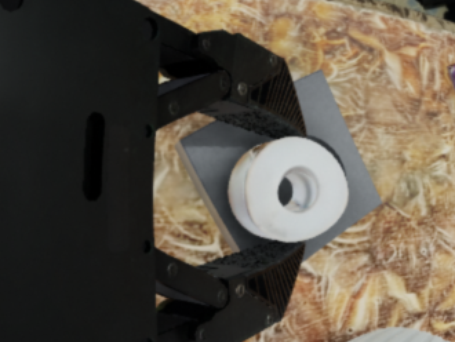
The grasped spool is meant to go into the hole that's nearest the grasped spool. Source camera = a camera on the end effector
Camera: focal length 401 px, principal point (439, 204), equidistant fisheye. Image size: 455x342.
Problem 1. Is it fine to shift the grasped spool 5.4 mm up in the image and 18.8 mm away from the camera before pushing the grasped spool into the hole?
Yes. It's already straight, so go ahead.

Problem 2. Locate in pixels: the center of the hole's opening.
(305, 181)

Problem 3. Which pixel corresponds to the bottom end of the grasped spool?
(277, 191)

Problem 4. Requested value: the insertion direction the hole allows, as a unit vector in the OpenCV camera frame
[-0.69, -0.03, 0.73]

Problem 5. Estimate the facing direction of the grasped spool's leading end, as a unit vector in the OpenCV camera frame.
[-0.68, -0.03, 0.73]

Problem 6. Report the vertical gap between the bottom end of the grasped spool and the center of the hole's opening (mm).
4.0 mm

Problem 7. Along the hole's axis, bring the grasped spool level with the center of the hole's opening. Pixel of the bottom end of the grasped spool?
(274, 191)

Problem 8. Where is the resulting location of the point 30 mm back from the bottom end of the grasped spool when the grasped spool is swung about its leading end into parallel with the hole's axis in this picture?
(298, 192)
